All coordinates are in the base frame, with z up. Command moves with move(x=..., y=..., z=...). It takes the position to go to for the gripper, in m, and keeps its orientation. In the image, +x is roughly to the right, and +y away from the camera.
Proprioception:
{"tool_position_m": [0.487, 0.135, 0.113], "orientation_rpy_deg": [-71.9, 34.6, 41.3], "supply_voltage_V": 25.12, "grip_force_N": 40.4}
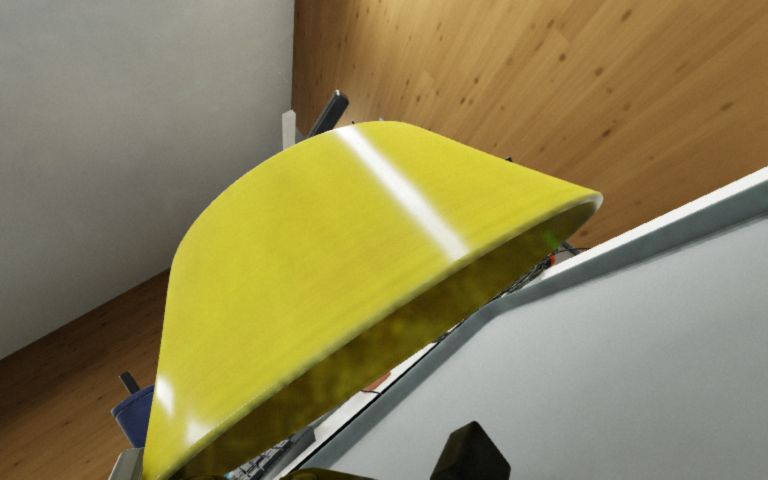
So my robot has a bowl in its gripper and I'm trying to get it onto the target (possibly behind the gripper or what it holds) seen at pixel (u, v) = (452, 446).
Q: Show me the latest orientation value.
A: [-71.9, 34.6, 41.3]
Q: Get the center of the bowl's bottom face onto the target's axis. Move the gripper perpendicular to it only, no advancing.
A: move(x=0.482, y=0.138, z=0.113)
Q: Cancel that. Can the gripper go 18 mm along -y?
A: move(x=0.487, y=0.117, z=0.113)
